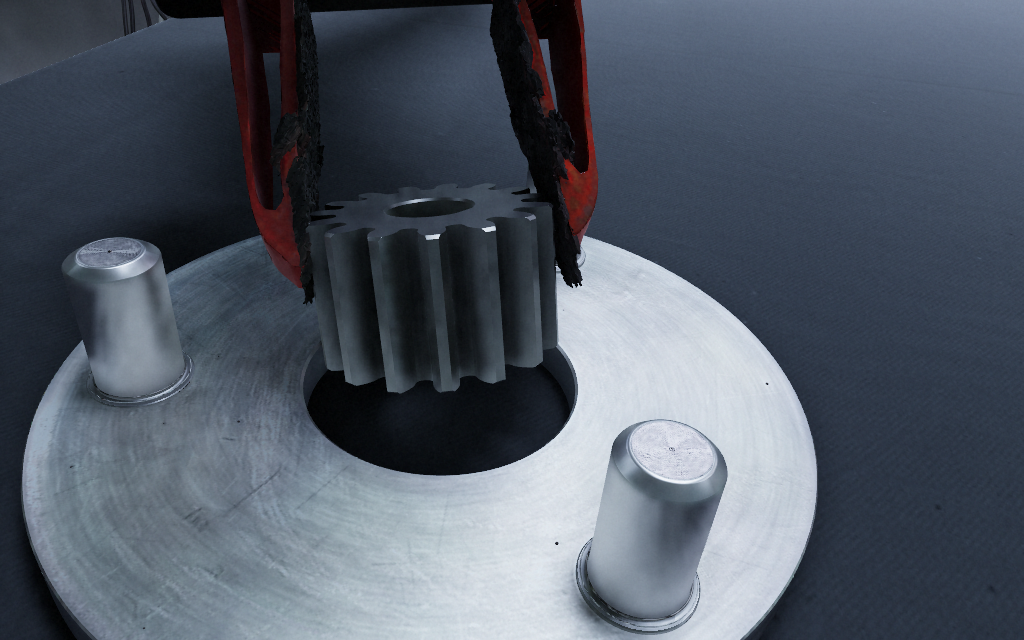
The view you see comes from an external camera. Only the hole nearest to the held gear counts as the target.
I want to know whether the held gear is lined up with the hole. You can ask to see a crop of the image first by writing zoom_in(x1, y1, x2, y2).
zoom_in(110, 100, 640, 630)
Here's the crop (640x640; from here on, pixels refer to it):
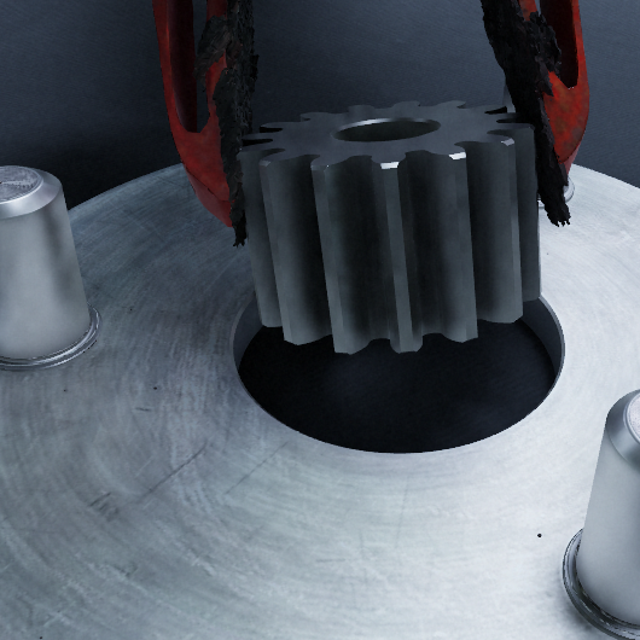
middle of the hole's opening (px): (400,332)
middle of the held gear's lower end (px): (401,293)
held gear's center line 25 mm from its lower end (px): (385,130)
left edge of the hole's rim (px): (233,328)
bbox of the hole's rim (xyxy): [233, 242, 562, 450]
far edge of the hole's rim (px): (403,242)
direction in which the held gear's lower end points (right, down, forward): [0.06, 0.93, 0.35]
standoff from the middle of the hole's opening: 7.7 mm
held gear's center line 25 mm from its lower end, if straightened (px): (406,145)
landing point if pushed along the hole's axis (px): (400,333)

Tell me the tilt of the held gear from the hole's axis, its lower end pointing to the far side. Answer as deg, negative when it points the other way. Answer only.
-14

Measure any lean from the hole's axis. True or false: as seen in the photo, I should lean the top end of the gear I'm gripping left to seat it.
False
